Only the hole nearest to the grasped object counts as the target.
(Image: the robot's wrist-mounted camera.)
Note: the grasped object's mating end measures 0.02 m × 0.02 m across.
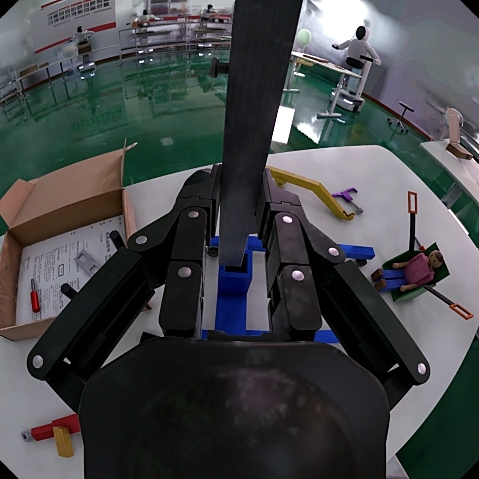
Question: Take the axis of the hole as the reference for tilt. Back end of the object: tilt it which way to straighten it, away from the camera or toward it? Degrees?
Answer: Away from the camera, 4°
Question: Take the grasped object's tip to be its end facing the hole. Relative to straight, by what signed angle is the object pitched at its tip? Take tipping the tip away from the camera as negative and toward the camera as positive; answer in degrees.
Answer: -4°
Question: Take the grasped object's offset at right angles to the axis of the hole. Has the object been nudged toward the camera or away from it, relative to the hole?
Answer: Toward it
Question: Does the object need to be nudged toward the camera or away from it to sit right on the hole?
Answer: Away from it
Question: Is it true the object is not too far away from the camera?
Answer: Yes
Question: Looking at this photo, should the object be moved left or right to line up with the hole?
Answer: It should be moved right.
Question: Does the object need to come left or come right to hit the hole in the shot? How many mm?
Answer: Right, 6.4 mm
